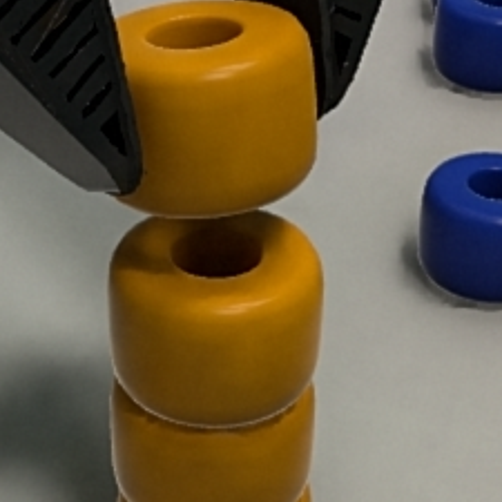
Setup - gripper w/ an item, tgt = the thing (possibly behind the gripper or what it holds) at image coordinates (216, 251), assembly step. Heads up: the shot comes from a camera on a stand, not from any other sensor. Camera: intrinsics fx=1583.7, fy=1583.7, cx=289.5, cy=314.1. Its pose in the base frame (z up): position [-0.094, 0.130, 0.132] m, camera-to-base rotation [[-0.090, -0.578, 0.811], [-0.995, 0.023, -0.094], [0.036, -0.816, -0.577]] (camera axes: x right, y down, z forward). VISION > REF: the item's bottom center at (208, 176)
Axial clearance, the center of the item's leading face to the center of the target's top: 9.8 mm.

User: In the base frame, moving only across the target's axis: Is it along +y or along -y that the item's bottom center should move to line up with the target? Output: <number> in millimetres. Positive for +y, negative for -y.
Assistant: -1.0
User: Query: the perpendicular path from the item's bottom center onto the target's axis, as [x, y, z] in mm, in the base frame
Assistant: [-2.1, -1.0, 0.0]
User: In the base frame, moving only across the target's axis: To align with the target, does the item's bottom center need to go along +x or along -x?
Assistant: -x
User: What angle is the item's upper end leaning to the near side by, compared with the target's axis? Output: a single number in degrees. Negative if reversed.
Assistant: -6
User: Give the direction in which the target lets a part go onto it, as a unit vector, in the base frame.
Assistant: [0.00, 0.00, -1.00]
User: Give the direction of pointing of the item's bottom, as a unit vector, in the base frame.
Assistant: [-0.10, -0.09, -0.99]
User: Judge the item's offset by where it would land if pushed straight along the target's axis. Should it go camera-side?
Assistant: Yes.
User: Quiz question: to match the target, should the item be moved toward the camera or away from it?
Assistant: Toward it
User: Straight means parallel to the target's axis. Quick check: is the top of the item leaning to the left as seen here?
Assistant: Yes.
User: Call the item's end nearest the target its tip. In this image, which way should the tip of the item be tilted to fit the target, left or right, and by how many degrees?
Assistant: Left, 6 degrees
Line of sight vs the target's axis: 57°
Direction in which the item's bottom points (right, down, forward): [0.07, 0.87, 0.50]
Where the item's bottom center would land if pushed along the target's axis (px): (207, 242)
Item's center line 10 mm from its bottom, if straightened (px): (208, 105)
